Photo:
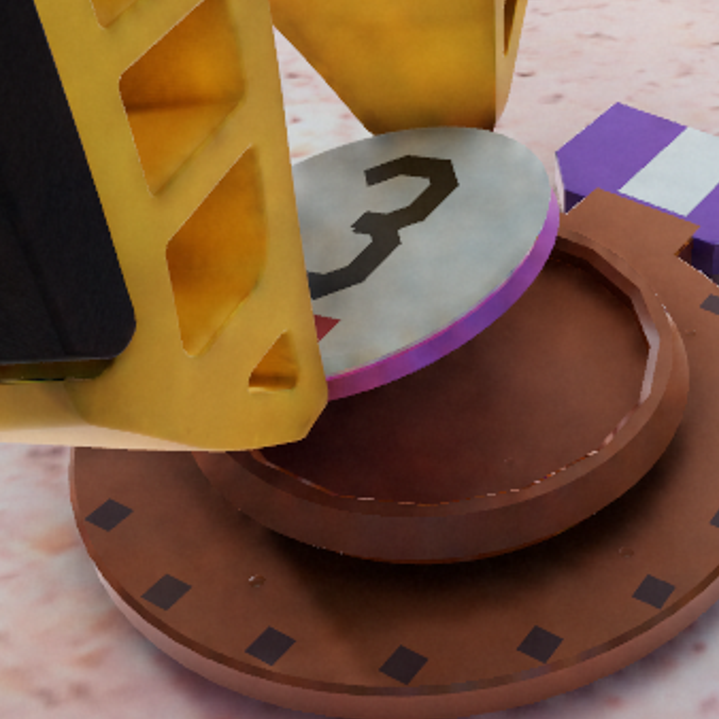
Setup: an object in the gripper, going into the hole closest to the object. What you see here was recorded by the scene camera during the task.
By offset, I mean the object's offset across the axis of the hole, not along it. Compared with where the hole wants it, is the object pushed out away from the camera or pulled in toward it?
Pushed out

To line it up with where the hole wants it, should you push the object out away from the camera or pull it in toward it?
Pull in

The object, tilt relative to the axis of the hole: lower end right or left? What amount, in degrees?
right, 15.9 degrees

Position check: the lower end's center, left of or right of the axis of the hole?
left

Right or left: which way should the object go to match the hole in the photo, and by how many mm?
Right, 6 mm

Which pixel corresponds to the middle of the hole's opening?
[443, 342]

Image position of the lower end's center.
[364, 267]

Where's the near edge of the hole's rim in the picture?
[469, 498]

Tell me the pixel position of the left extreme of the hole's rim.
[214, 370]

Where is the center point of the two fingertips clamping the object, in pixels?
[363, 263]

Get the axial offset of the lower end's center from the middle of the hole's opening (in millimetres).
7 mm

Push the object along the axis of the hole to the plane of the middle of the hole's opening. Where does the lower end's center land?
[372, 319]
